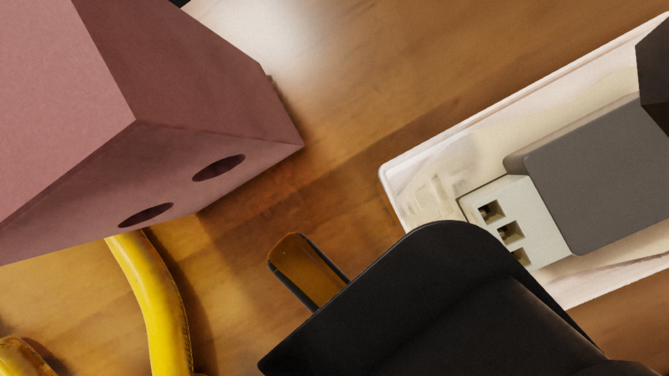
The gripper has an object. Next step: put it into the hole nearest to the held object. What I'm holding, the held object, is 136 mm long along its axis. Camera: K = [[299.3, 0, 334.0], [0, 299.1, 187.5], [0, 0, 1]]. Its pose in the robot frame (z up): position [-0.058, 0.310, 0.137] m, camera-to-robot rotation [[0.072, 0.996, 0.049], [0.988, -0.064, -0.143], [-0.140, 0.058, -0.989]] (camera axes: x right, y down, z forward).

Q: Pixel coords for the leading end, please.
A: (277,242)
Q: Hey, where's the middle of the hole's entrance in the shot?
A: (219,168)
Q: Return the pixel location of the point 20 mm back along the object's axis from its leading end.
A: (319,284)
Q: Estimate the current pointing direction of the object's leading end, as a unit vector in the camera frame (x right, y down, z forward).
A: [-0.69, -0.72, -0.07]
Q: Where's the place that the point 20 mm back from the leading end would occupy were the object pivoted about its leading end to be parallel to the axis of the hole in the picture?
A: (307,295)
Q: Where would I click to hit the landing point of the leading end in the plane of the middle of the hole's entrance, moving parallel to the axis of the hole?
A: (233,162)
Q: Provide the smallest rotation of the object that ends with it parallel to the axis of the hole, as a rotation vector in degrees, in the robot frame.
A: [3, -6, -14]
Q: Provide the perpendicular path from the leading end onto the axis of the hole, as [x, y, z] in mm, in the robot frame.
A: [1.5, -3.3, 3.3]
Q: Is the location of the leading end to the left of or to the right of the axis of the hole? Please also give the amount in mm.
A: Right, 4.6 mm
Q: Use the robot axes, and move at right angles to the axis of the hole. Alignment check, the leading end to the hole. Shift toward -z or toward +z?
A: +z
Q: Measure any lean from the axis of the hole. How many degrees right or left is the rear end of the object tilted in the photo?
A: 16° right.
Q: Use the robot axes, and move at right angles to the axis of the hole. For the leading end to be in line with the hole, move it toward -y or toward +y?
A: -y
